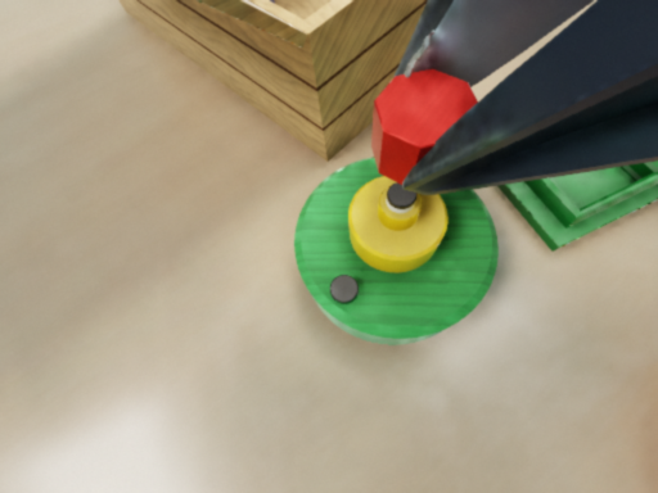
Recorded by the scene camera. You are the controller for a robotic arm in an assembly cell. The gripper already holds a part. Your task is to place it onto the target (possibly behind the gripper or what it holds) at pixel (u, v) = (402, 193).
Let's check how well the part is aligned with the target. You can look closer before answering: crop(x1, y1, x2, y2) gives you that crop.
crop(330, 70, 480, 220)
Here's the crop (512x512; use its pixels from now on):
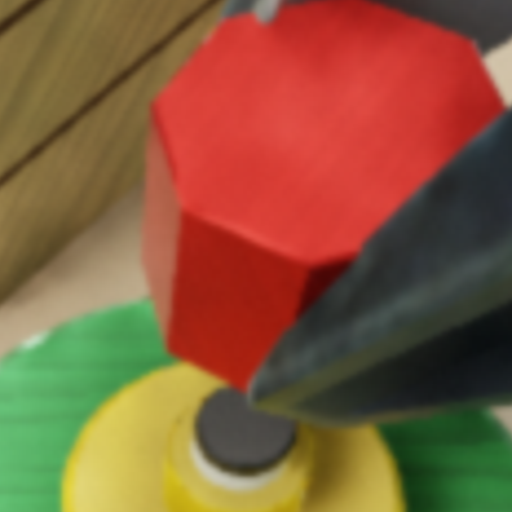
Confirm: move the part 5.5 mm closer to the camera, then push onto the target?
Yes. It's already straight, so go ahead.
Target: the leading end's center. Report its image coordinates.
(290, 283)
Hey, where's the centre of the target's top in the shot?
(246, 423)
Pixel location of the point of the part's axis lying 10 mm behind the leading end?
(317, 178)
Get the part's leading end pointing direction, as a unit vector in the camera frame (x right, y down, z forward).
[0.09, 0.38, 0.92]
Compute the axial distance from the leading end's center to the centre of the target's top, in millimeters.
10.3
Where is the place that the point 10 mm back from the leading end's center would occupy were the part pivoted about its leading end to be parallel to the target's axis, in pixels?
(315, 177)
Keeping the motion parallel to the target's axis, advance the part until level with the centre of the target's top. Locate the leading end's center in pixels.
(269, 368)
